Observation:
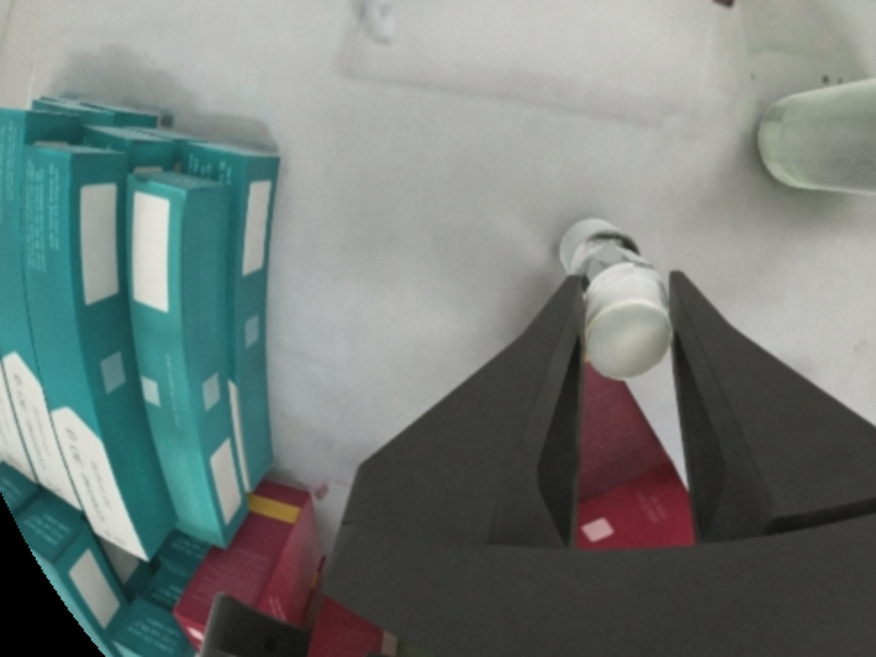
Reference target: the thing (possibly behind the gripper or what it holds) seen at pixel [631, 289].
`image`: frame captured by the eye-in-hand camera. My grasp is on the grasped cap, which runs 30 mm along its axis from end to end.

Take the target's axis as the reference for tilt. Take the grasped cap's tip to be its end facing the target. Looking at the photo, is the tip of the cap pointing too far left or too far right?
It's pointing too far right.
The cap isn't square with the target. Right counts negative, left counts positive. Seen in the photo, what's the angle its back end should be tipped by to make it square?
-12°
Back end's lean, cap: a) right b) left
b
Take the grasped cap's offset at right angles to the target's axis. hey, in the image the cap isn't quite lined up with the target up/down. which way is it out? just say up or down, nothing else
down
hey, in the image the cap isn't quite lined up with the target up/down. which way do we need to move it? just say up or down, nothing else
up
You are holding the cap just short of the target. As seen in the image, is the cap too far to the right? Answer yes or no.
No
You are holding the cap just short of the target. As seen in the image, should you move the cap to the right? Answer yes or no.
Yes
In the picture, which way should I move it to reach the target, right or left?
right
